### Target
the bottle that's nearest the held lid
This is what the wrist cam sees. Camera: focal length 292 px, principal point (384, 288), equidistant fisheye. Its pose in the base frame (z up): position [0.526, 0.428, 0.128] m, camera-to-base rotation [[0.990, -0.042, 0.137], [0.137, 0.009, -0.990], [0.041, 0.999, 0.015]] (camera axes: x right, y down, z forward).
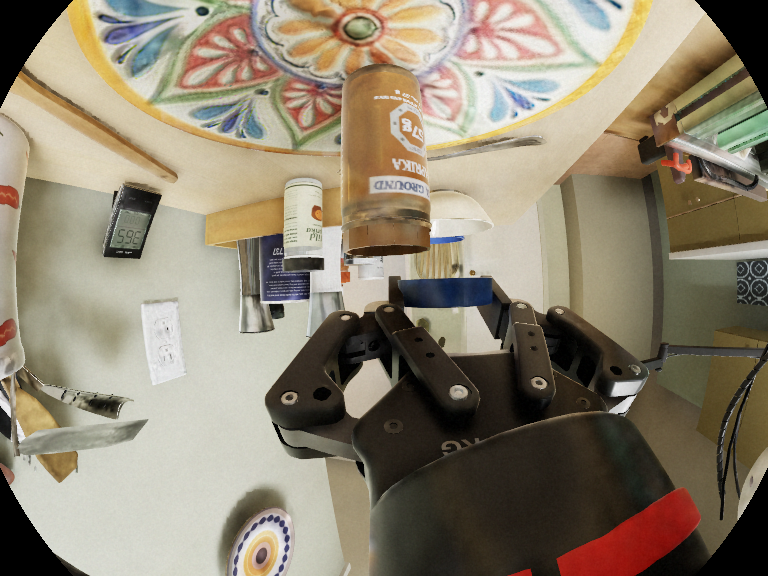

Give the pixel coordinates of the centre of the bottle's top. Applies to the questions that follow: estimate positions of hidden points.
(387, 251)
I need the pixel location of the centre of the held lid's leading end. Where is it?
(445, 278)
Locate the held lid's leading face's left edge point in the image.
(397, 280)
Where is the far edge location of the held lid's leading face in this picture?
(441, 279)
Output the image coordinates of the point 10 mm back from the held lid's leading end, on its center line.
(445, 297)
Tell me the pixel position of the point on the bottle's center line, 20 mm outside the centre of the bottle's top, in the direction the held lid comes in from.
(389, 290)
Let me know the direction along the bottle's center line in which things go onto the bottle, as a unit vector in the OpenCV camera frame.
[-0.04, -1.00, -0.01]
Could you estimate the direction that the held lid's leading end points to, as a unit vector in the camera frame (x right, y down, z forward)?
[-0.03, -1.00, -0.01]
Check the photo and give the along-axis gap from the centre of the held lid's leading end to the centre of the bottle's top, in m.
0.015 m
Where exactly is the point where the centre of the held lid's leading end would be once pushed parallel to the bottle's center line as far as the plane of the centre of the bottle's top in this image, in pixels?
(443, 251)
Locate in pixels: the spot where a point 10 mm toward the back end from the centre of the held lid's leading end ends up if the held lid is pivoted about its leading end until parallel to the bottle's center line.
(445, 297)
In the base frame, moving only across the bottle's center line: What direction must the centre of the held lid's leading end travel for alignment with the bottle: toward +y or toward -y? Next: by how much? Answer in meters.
Unclear from this view: somewhere between 0.002 m -y and 0.010 m +y. I'd look again from closer, or from another side.
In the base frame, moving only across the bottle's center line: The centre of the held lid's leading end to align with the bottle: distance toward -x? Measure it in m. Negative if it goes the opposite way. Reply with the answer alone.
+0.031
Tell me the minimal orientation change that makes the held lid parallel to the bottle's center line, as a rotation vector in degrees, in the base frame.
[0, 1, 0]
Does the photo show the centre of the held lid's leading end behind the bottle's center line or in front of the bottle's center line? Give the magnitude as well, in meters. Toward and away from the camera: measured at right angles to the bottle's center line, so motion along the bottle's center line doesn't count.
Unclear from this view: probably between 0.003 m behind and 0.018 m behind. A closer look or another angle would help.
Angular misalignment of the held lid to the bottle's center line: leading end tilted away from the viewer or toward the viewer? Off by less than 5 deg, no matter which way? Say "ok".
ok
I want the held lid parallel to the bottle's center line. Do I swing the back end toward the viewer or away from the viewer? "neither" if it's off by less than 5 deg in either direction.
neither
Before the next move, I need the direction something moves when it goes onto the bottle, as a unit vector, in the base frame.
[0.00, 0.00, -1.00]
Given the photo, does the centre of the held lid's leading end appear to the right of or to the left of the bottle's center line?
Right
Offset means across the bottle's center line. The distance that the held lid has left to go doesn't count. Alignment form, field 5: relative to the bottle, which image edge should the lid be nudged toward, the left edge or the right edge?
Left edge
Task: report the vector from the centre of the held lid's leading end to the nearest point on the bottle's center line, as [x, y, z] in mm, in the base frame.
[-30.8, 1.5, 0.0]
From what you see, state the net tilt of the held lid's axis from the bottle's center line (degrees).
1 deg
